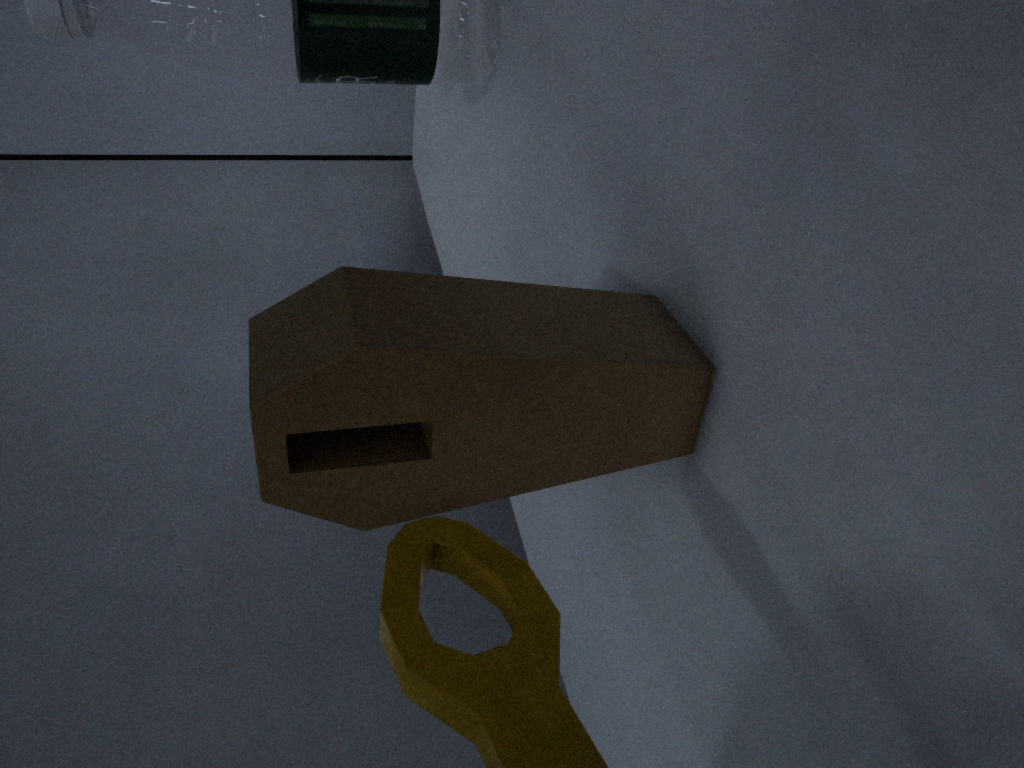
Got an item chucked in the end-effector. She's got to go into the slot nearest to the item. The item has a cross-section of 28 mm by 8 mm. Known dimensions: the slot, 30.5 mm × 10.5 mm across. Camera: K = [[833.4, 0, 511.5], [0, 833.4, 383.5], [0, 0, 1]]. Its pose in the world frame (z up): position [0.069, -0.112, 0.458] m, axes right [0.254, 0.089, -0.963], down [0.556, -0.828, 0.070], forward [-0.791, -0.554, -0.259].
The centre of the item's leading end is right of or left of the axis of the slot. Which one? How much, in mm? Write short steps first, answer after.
Leading end at [419, 533], slot at [361, 447]
Gap along the axis ≈ 26.7 mm
Pushed straight in, it lands at [399, 446]
Its miss has a component of 37.0 px right
Scale that way ≈ 4.74 px/mm
Offset = 37.0 / 4.74 = 7.8 mm
Answer: right, 7.8 mm

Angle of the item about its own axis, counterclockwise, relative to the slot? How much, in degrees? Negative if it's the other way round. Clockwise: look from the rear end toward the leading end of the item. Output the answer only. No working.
-1

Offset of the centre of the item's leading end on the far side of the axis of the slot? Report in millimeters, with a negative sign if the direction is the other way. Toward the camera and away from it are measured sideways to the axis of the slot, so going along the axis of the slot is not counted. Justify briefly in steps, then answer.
Leading end at [419, 533], slot at [361, 447]
Gap along the axis ≈ 26.7 mm
Pushed straight in, it lands at [399, 446]
Its miss has a component of 7.4 px away from the camera
Scale that way ≈ 3.64 px/mm
Offset = 7.4 / 3.64 = 2.0 mm
Answer: 2.0

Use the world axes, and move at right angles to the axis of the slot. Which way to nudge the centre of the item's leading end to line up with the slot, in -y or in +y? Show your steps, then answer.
Move right ≈ -7.8 mm, along [0.00, 0.16, -0.99]
Move away from the camera ≈ -2.0 mm, along [0.00, -0.99, -0.16]
y: -7.8 × 0.16 + -2.0 × -0.99 = 0.7 mm
Answer: +y

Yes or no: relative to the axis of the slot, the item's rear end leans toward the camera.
no

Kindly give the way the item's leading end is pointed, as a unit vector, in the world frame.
[-0.98, 0.05, 0.21]

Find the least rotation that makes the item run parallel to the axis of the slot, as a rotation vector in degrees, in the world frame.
[0, -12, 3]

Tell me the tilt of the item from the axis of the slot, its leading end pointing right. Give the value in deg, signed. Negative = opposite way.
-12

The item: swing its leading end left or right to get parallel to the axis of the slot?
right
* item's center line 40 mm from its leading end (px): [514, 709]
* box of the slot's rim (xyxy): [285, 420, 432, 473]
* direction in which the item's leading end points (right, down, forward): [-0.45, -0.57, 0.69]
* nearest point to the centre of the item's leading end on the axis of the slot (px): [377, 535]
